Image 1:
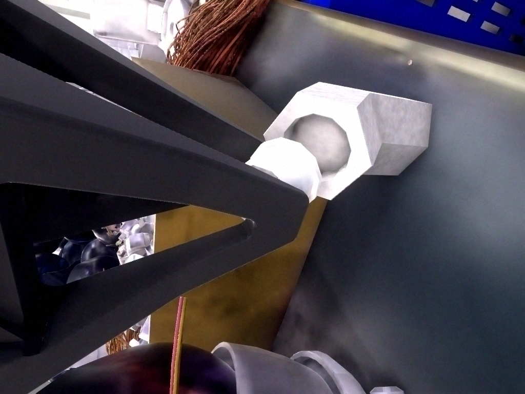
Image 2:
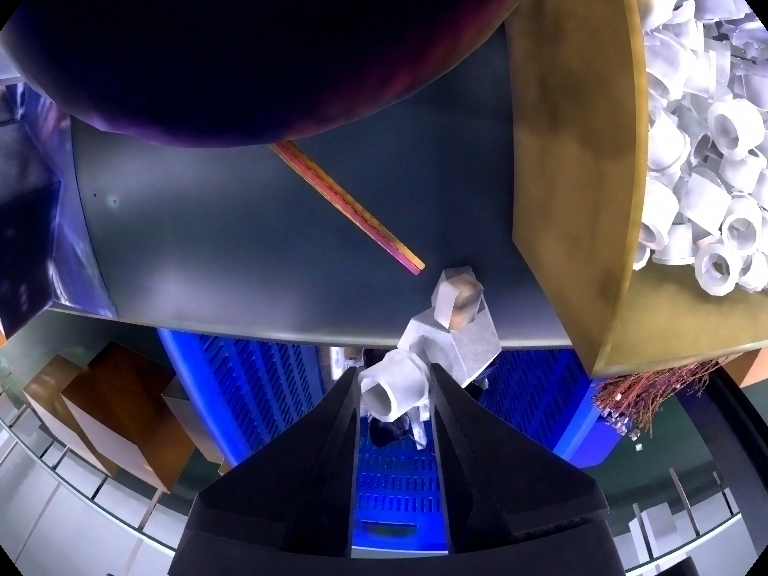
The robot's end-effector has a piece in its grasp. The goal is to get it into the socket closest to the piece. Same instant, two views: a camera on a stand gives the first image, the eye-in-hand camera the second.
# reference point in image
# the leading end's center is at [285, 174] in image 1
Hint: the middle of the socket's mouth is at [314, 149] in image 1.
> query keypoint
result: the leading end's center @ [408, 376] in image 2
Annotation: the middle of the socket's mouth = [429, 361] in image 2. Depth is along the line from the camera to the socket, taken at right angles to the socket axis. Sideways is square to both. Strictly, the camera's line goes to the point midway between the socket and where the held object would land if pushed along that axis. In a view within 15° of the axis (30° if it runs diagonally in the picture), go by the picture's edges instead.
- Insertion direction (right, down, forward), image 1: [0.42, -0.43, 0.80]
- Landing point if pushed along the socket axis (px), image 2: [436, 357]
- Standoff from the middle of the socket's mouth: 17.0 mm
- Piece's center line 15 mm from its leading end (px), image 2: [380, 394]
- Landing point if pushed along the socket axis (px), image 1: [302, 156]

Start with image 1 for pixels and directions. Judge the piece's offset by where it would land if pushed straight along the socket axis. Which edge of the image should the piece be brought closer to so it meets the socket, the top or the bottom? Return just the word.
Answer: top

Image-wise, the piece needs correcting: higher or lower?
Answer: Higher
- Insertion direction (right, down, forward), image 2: [0.73, -0.30, 0.61]
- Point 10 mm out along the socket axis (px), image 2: [413, 372]
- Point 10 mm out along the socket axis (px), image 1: [305, 159]
